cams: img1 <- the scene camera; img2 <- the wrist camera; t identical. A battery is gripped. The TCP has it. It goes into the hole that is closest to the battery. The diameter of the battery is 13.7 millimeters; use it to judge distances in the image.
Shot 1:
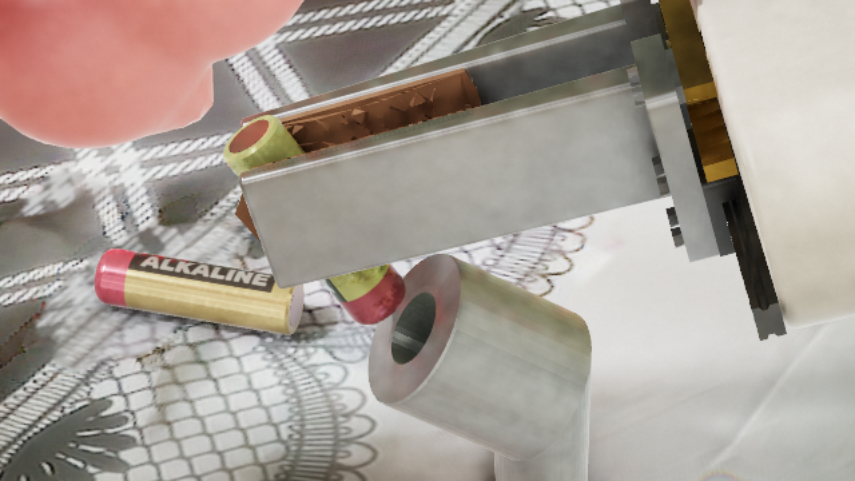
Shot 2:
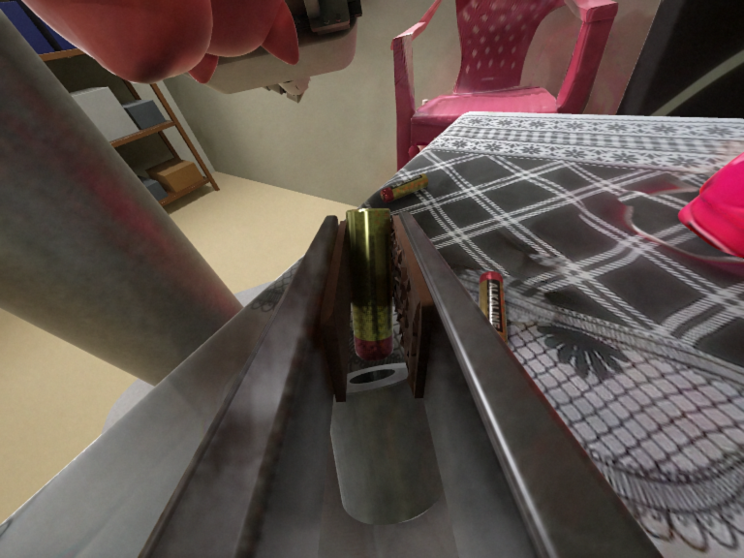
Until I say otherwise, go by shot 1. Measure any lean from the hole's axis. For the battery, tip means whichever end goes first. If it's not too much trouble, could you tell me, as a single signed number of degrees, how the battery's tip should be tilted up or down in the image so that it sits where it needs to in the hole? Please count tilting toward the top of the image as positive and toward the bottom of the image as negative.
+24°

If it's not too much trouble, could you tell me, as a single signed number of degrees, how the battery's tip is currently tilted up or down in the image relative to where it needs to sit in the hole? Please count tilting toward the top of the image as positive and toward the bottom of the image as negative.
-24°

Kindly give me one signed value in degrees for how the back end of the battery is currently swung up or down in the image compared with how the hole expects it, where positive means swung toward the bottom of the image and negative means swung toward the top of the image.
-24°

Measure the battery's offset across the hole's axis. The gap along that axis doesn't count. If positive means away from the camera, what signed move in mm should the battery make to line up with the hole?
-1.9 mm

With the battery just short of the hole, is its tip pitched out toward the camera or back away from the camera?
Back away from the camera

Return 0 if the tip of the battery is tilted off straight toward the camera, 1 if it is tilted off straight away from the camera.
1

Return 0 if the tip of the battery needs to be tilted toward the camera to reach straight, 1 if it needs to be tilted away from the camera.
0

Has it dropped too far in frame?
No
